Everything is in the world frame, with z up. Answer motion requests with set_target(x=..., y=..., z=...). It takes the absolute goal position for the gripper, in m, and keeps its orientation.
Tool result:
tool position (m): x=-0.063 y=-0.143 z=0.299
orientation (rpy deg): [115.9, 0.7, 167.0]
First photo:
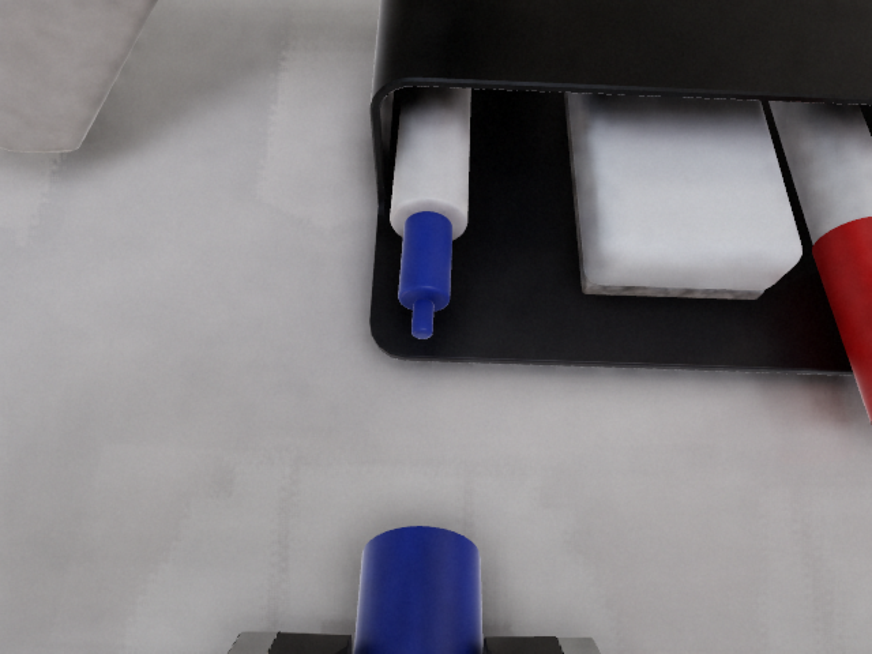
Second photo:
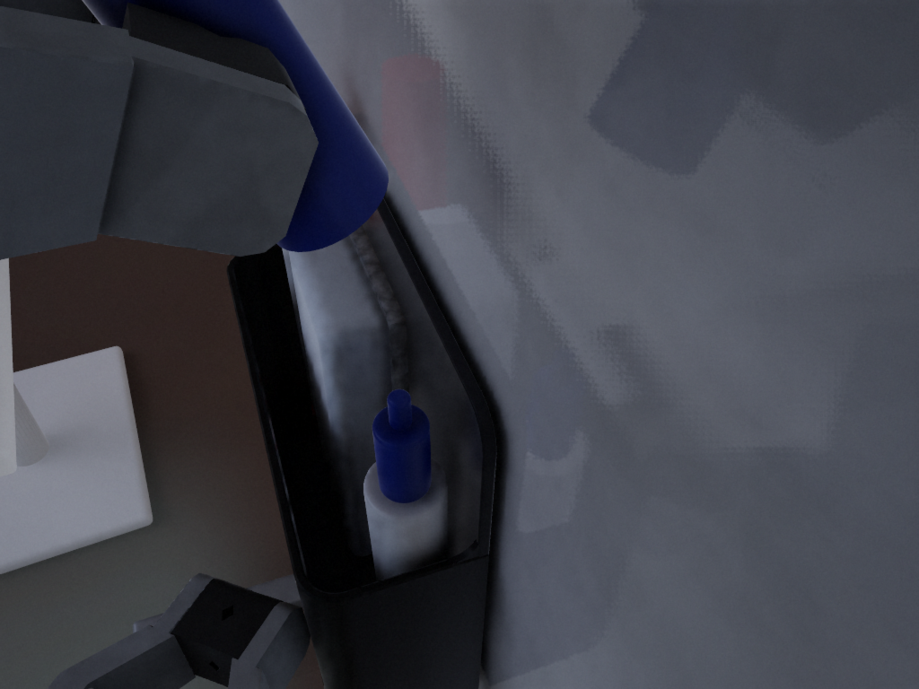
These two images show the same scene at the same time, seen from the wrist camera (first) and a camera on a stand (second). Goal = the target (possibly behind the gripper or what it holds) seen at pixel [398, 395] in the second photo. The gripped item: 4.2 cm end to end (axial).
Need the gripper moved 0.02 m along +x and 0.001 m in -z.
set_target(x=-0.043, y=-0.143, z=0.298)

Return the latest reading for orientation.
[115.9, 0.7, 167.0]

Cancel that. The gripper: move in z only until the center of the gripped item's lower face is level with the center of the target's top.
set_target(x=-0.063, y=-0.143, z=0.256)
